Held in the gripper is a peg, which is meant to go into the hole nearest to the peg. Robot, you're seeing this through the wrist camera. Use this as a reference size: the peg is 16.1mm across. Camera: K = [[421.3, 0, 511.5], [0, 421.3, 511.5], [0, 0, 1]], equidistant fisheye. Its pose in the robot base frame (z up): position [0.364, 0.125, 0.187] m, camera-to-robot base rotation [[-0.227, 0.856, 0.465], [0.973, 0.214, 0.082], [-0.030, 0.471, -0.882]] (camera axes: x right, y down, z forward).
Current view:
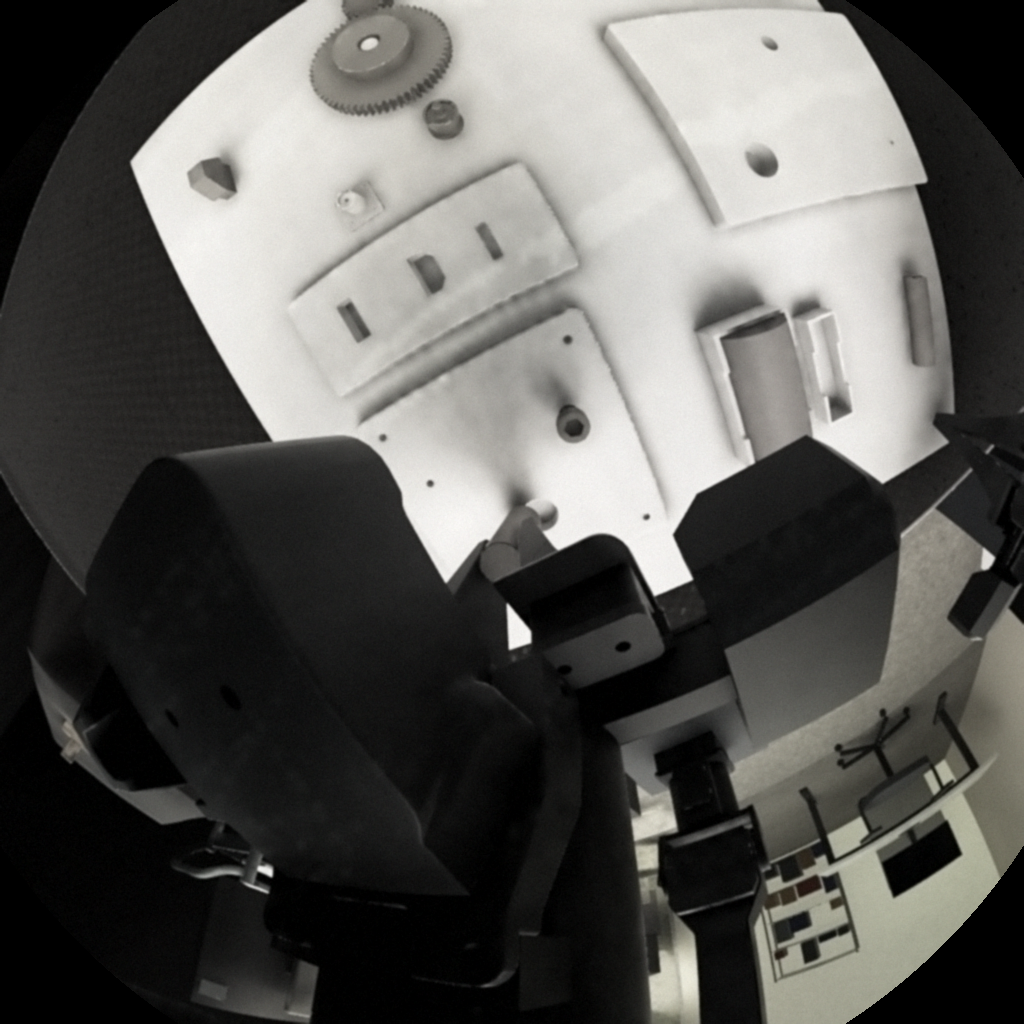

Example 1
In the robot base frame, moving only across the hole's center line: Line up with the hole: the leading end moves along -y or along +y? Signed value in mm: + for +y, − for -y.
7.5
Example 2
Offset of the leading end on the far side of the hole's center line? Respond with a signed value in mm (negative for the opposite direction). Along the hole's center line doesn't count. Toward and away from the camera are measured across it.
-0.4
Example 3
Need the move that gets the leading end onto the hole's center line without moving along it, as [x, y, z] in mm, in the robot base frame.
[-1.7, 7.5, 0.0]
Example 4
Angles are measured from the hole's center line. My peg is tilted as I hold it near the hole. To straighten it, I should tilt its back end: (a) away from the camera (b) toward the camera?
a
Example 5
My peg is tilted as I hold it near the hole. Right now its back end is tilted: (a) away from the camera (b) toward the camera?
b
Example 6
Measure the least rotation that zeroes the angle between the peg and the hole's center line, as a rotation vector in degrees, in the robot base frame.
[-11, 10, 0]
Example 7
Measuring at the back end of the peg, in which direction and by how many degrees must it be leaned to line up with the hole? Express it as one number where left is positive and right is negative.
-8°
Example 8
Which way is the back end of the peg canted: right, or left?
It's canted left.
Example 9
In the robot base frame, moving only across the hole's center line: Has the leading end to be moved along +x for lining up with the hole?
no
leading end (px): (523, 522)
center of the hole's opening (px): (540, 515)
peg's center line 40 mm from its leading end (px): (506, 554)
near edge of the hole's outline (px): (539, 499)
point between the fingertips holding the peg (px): (509, 541)
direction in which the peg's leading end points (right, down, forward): [0.18, -0.27, 0.95]
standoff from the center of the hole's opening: 6.7 mm
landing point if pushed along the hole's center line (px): (523, 515)
